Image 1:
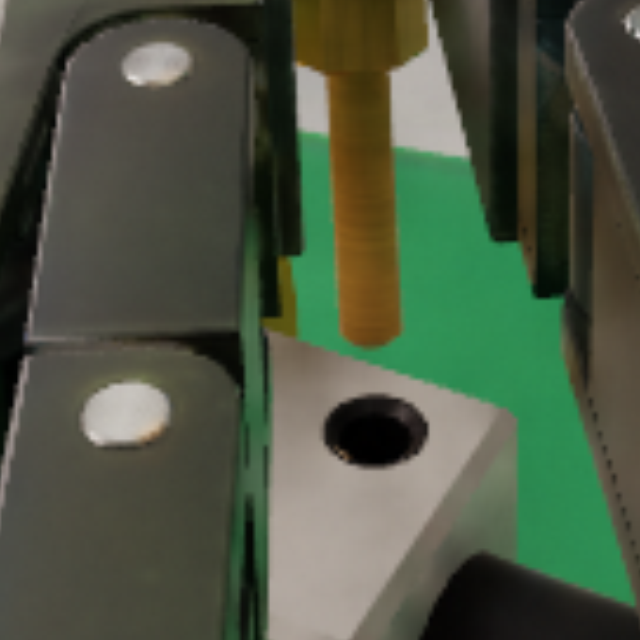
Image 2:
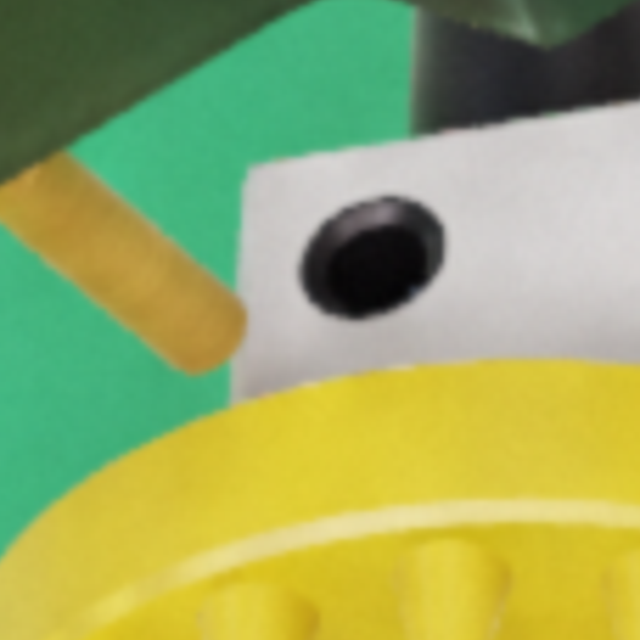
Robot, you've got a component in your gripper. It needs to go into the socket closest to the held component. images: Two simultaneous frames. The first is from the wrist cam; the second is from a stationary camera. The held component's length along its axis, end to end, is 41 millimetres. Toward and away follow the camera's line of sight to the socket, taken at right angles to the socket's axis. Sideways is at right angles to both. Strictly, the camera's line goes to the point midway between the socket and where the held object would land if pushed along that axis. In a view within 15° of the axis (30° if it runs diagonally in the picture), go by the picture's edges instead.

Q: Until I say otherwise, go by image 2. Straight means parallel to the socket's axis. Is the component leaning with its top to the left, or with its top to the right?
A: Top to the left

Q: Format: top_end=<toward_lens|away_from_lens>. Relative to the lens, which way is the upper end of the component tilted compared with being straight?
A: top_end=toward_lens

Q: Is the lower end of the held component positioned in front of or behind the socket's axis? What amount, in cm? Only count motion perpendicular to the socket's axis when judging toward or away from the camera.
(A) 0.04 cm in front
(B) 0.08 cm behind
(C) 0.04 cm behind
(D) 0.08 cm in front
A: D
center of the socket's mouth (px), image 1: (375, 430)
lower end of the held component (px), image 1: (371, 339)
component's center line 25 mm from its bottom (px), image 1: (355, 29)
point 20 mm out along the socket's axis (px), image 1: (369, 206)
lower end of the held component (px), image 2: (213, 337)
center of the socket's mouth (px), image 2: (372, 258)
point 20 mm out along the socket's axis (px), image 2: (253, 16)
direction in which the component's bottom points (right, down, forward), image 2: [0.47, 0.44, 0.77]
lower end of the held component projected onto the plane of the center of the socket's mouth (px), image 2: (219, 349)
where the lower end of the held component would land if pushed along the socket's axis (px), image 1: (371, 350)
